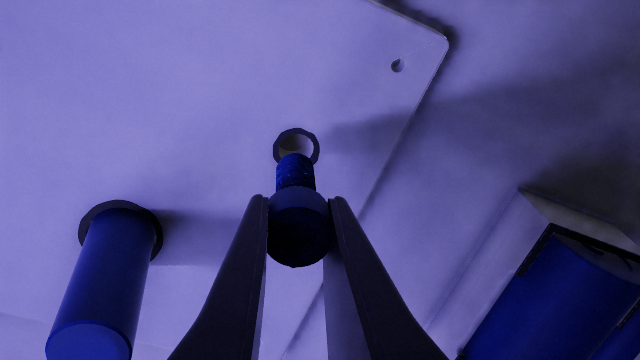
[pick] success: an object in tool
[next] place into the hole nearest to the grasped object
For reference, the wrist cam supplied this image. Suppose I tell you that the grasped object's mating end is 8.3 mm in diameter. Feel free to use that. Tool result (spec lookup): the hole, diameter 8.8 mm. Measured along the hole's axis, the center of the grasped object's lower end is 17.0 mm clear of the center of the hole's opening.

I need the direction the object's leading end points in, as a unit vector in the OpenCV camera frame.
[-0.04, -0.45, 0.89]

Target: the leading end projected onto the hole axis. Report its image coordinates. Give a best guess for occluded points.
(305, 181)

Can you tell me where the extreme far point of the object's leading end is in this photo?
(299, 185)

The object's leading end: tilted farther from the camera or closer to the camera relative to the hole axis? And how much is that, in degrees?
2° farther

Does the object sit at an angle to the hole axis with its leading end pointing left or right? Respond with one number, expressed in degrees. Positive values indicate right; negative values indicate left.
6

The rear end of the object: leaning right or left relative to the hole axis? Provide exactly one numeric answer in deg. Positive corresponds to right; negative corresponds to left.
-6

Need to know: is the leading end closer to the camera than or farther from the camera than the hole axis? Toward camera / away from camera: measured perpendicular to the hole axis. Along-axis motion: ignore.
Closer

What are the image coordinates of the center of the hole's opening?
(296, 150)

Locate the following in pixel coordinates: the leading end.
(295, 168)

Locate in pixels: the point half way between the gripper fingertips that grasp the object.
(293, 205)

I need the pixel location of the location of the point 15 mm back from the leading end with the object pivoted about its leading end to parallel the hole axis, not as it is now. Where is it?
(303, 202)

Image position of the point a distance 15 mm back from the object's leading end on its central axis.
(295, 202)

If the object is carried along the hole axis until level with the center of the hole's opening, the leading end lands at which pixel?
(287, 138)

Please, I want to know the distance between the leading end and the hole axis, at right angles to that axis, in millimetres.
4.1
